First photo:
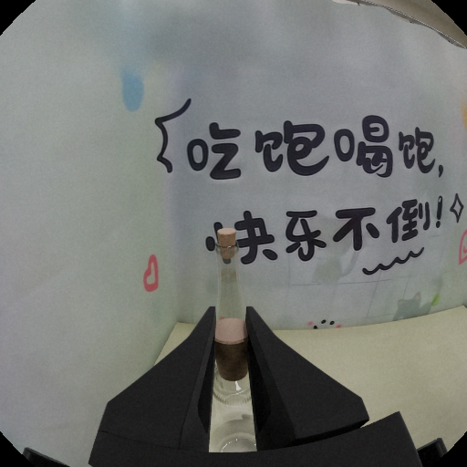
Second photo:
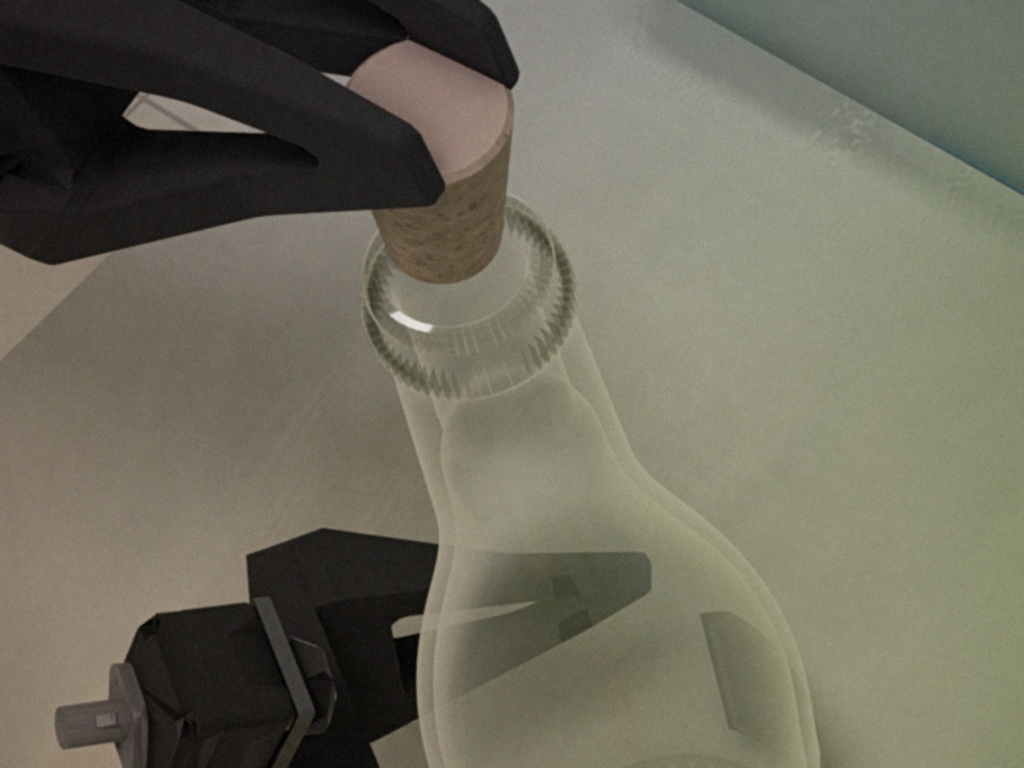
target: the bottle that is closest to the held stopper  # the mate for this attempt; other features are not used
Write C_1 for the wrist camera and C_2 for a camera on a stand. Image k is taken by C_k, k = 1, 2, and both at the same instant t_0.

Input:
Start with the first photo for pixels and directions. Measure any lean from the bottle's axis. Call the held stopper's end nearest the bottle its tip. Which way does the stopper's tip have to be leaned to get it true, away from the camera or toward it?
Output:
Away
